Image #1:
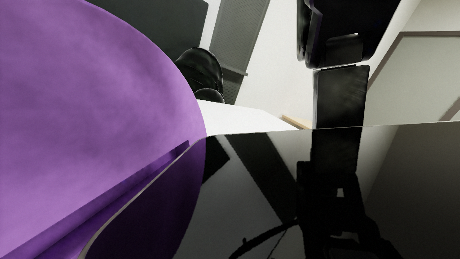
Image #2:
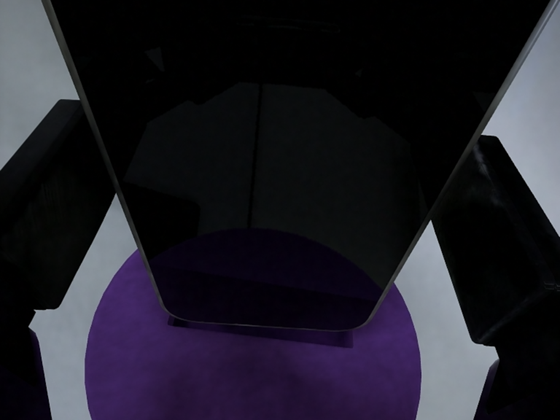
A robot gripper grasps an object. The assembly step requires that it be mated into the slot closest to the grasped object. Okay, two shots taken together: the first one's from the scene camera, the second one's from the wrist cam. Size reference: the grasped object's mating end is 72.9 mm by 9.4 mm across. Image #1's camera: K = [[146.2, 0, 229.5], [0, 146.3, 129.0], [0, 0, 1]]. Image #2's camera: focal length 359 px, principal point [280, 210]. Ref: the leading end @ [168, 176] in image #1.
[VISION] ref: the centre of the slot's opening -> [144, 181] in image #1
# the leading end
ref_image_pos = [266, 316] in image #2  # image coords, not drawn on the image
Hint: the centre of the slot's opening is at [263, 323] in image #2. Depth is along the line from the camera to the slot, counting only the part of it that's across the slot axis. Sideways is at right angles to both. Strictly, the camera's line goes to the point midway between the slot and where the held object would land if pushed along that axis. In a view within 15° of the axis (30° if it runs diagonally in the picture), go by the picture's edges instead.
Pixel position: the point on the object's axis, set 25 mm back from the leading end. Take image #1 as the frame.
[229, 177]
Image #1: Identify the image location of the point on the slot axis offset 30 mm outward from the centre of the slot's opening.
[207, 185]
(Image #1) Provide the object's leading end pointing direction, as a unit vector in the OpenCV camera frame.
[-0.97, 0.06, 0.22]
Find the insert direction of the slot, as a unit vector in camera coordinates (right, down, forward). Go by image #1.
[-0.96, 0.04, 0.29]
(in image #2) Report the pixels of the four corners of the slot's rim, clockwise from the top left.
[174, 298], [351, 321], [353, 348], [166, 325]
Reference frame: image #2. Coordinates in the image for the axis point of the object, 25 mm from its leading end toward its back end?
[269, 281]
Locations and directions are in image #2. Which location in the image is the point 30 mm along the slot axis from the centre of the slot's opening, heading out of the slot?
[272, 287]
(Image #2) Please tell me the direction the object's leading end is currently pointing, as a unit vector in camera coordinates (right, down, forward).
[-0.07, 0.66, 0.75]
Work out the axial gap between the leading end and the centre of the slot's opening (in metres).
0.0135 m
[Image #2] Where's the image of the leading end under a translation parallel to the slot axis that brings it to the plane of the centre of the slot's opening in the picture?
[262, 330]
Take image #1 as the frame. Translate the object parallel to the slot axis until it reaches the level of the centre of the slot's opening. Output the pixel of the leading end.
[142, 174]
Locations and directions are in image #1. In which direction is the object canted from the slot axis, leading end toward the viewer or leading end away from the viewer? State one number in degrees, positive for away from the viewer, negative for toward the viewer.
-3
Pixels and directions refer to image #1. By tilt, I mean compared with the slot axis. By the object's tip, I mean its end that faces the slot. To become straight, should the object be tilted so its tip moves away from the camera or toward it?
It should be tilted so its tip moves away from the camera.
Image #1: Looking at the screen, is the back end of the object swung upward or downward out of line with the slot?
upward
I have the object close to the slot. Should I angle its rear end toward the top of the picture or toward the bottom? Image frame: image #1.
Bottom
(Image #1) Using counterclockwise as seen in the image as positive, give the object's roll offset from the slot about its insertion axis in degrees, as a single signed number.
2
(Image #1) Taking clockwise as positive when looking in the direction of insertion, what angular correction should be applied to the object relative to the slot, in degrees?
2°
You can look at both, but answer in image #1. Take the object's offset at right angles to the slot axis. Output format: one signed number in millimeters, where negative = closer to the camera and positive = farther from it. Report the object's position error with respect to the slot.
-1.9
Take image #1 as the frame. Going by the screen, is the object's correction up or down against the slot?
The correction is down on the screen.
